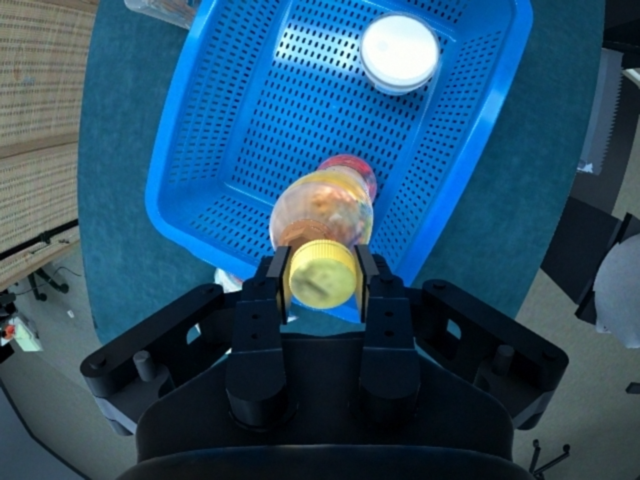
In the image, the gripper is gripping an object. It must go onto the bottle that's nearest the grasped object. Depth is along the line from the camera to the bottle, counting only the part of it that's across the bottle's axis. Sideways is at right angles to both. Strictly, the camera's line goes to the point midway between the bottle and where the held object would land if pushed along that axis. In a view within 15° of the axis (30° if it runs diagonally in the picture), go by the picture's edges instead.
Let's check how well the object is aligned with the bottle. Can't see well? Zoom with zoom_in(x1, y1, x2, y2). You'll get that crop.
zoom_in(240, 140, 410, 310)
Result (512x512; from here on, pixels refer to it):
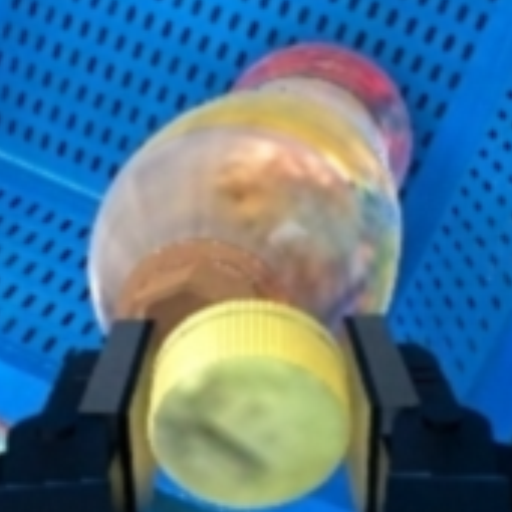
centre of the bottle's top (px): [188, 354]
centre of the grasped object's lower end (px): [250, 383]
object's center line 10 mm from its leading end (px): [250, 421]
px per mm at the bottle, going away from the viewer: 5.5
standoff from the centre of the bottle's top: 6 mm
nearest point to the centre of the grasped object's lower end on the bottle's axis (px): [181, 368]
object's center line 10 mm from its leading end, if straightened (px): [239, 411]
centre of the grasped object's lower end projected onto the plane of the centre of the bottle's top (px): [255, 368]
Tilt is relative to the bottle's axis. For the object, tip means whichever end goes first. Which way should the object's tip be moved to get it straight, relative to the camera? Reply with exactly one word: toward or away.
away
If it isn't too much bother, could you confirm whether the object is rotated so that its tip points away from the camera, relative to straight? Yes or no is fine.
No
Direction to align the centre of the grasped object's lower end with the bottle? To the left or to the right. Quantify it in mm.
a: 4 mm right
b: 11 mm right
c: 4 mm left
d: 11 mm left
d
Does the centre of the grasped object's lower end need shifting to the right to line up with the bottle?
no
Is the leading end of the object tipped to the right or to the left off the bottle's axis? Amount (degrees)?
left, 12 deg
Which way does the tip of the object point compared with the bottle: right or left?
Left
